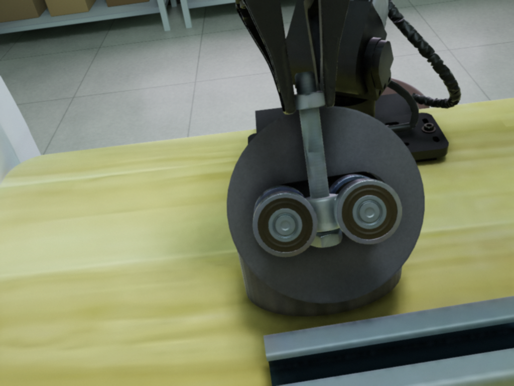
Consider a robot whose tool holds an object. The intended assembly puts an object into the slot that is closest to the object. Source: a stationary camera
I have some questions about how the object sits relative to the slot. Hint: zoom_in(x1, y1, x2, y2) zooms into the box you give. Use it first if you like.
zoom_in(180, 90, 450, 360)
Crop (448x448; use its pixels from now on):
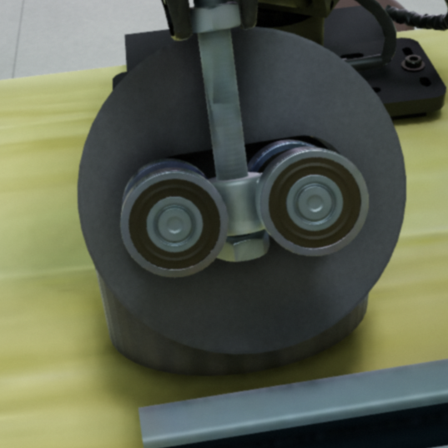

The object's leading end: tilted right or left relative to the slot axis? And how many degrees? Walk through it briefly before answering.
Leading end at (228, 195)
30 mm back along its center line: (238, 206)
If it were straight, that would be at (240, 205)
The difference has a component of 2.0 px left
At about 2.91 px/mm, that's 2.0 / 2.91 = 0.7 mm
Its rear end leans asin(0.7 / 30) = 1° that way, so its leading end points right
Answer: right, 1°

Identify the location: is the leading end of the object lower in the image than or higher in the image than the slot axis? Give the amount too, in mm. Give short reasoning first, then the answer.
Leading end at (228, 195), slot at (242, 193)
Gap along the axis ≈ 1.3 mm
Pushed straight in, it lands at (227, 194)
Its miss has a component of 1.3 px down in the image
Scale that way ≈ 2.61 px/mm
Offset = 1.3 / 2.61 = 0.5 mm
Answer: lower, 0.5 mm

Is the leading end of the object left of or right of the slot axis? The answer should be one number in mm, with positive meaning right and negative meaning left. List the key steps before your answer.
Leading end at (228, 195), slot at (242, 193)
Gap along the axis ≈ 1.3 mm
Pushed straight in, it lands at (227, 194)
Its miss has a component of 14.8 px left
Scale that way ≈ 2.62 px/mm
Offset = 14.8 / 2.62 = 5.6 mm
Answer: -5.6

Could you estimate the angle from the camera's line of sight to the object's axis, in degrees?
10°

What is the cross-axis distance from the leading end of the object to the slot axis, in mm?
5.7 mm

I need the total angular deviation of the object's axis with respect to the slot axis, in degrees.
2°
